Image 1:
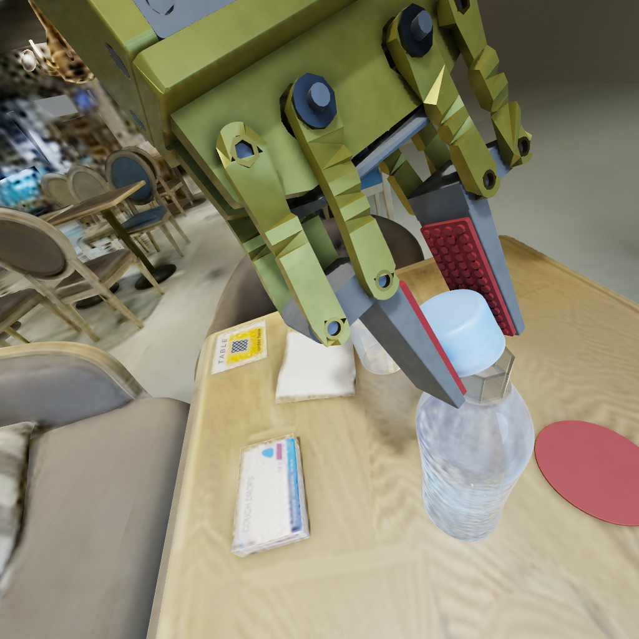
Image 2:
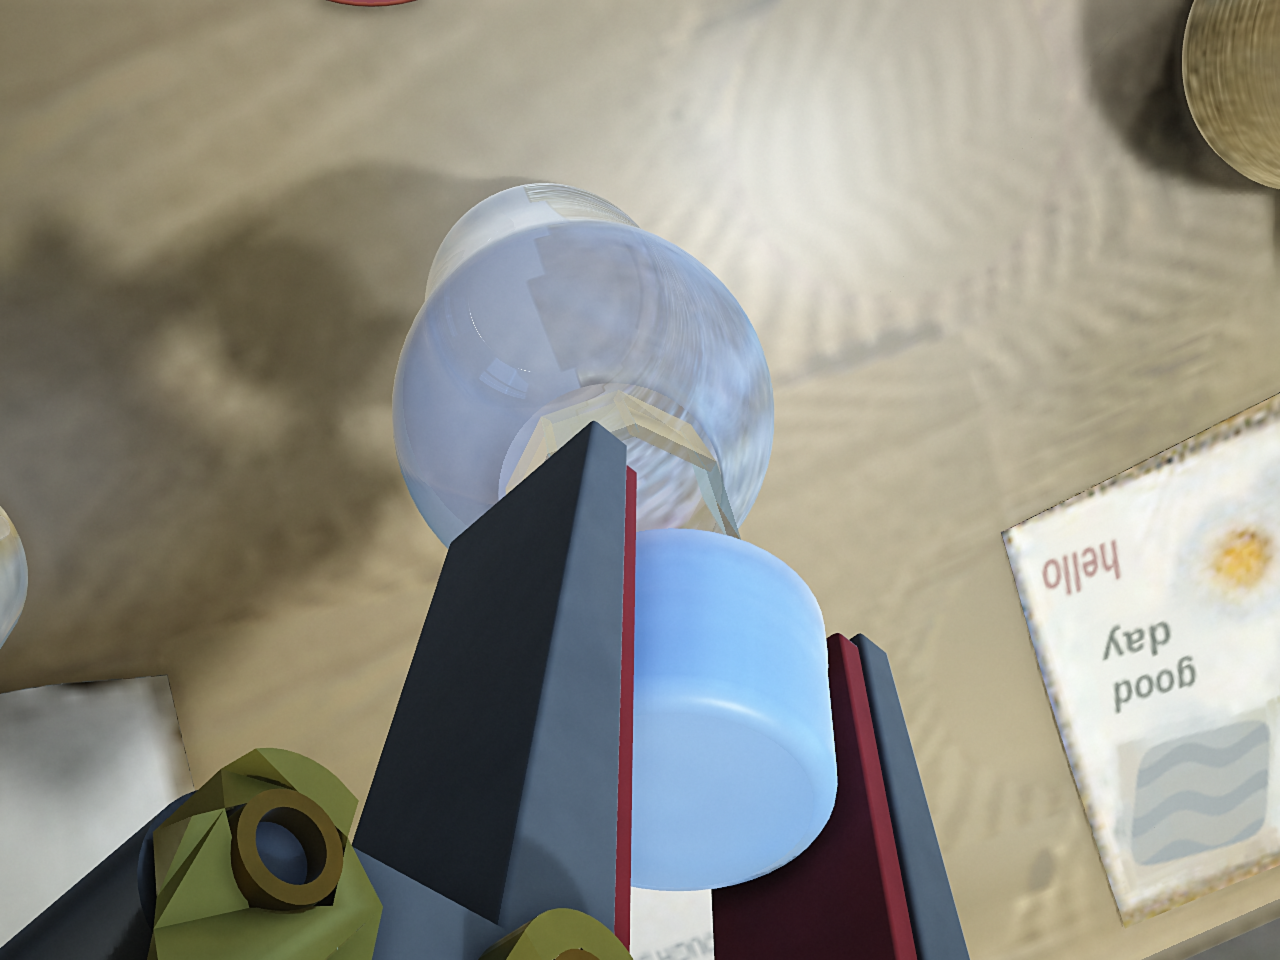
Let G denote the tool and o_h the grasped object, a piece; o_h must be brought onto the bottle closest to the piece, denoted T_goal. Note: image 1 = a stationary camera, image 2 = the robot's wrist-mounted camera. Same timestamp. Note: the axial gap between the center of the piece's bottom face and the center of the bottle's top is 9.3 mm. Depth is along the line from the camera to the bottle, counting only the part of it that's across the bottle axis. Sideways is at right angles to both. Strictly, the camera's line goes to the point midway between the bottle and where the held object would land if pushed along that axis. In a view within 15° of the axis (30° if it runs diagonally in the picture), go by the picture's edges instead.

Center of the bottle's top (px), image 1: (480, 355)
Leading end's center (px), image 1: (463, 350)
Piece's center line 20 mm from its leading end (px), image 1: (444, 316)
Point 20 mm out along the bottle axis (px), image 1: (485, 324)
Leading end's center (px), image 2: (675, 634)
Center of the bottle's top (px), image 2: (626, 538)
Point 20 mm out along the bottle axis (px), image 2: (648, 603)
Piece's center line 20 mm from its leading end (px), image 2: (673, 784)
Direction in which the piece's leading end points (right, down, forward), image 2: [0.04, -0.62, 0.78]
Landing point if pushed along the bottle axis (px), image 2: (664, 602)
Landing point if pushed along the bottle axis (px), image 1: (462, 363)

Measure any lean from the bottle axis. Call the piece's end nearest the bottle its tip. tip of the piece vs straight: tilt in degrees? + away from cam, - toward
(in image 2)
-19.0°

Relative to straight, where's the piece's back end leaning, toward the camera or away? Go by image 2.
It's leaning away from the camera.

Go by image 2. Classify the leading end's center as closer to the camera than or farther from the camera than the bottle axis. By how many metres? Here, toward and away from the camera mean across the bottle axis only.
Farther, 0.0090 m

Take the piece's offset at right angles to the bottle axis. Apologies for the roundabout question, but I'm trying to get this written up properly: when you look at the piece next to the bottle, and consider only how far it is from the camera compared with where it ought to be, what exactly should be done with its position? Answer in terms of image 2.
Move it closer to the camera

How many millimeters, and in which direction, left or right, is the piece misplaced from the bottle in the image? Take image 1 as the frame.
6.6 mm, left

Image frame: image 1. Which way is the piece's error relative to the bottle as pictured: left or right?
Left
